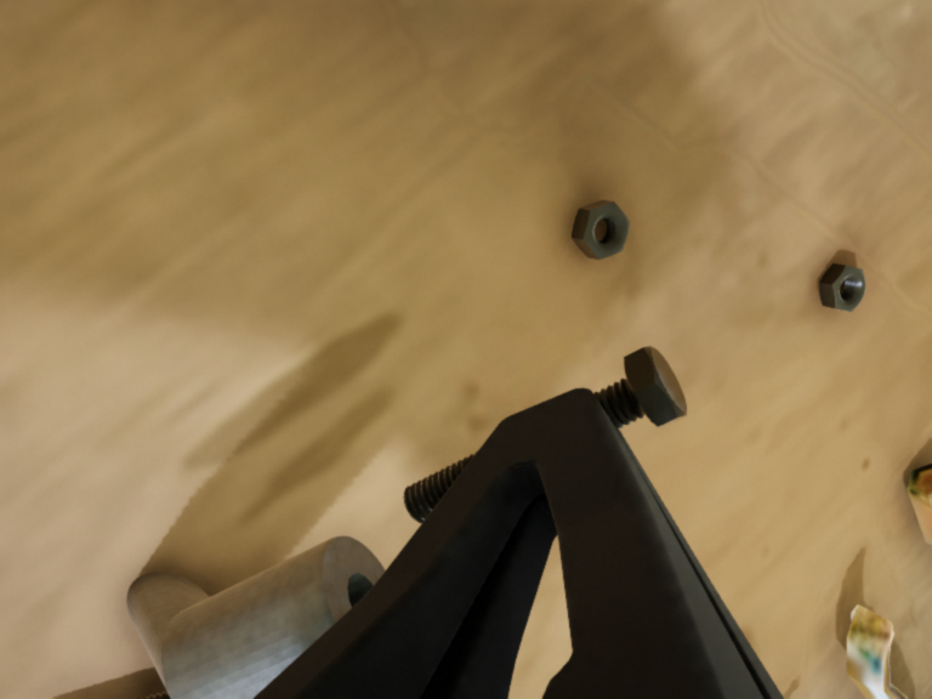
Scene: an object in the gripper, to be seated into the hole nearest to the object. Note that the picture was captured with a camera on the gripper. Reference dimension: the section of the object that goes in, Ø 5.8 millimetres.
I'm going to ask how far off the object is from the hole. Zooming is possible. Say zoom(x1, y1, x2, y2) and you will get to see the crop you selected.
zoom(190, 379, 510, 699)
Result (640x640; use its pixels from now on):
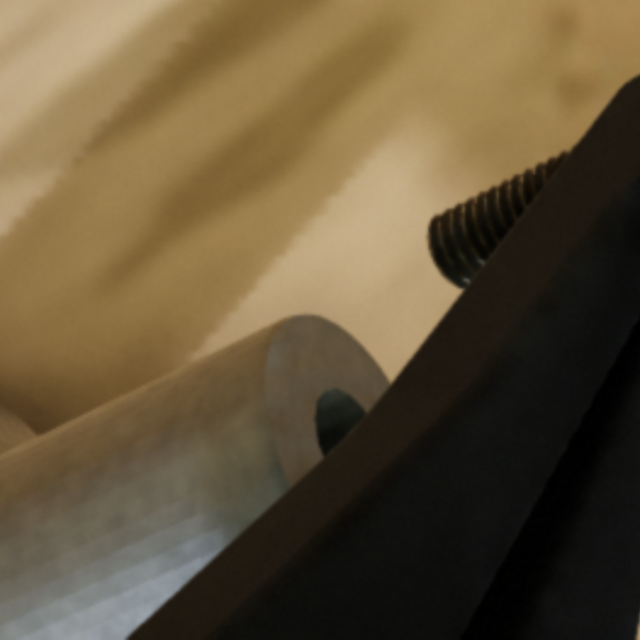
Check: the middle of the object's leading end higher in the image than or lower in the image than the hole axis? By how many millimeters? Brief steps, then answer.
Leading end at (448, 254), hole at (352, 447)
Gap along the axis ≈ 13.1 mm
Pushed straight in, it lands at (299, 325)
Its miss has a component of 132.3 px up in the image
Scale that way ≈ 13.87 px/mm
Offset = 132.3 / 13.87 = 9.5 mm
=> 9.5 mm higher
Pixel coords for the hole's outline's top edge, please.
(326, 388)
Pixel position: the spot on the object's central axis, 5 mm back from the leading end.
(505, 226)
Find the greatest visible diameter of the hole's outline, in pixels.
127
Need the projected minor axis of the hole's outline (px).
59
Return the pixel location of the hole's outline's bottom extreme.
(378, 506)
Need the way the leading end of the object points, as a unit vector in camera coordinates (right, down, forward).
[-0.82, 0.45, 0.35]
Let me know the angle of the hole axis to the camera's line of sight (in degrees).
62
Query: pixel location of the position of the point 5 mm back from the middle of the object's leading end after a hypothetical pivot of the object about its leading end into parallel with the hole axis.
(507, 226)
